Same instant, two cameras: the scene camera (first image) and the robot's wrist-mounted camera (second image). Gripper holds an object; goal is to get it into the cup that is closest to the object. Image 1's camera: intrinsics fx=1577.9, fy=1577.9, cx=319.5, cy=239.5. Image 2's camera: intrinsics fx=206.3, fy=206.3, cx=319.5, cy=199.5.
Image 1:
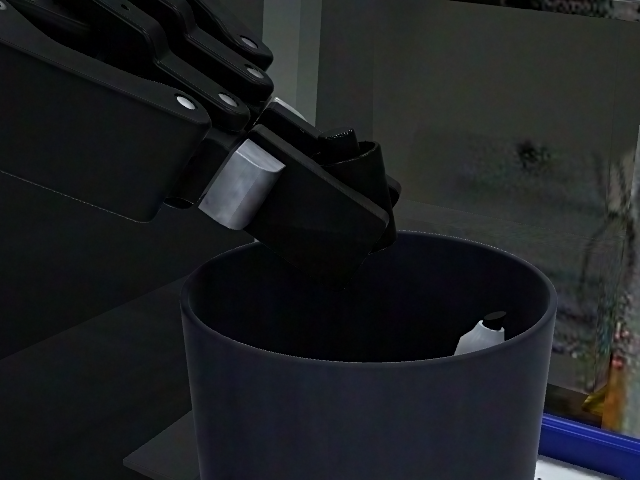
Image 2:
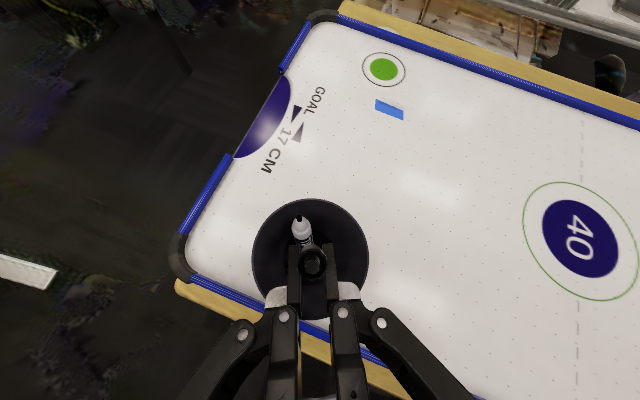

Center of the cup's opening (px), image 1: (368, 289)
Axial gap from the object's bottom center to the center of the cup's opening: 10.7 mm
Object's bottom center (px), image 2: (311, 255)
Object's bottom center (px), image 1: (364, 246)
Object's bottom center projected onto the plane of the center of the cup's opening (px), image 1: (364, 288)
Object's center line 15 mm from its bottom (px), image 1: (349, 185)
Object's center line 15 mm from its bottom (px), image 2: (311, 261)
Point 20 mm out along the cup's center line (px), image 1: (368, 208)
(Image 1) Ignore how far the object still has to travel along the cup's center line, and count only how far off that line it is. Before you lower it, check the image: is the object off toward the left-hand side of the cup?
Yes
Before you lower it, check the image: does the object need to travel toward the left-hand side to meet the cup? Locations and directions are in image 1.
No
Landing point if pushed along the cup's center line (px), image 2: (311, 255)
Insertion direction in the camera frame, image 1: [0.00, 0.94, 0.33]
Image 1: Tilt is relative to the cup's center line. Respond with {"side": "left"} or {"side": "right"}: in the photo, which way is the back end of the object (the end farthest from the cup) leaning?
{"side": "left"}
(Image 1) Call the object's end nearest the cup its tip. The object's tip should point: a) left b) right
a
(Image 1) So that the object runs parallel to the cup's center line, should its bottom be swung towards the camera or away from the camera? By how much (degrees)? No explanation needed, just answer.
3° away
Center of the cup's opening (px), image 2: (311, 254)
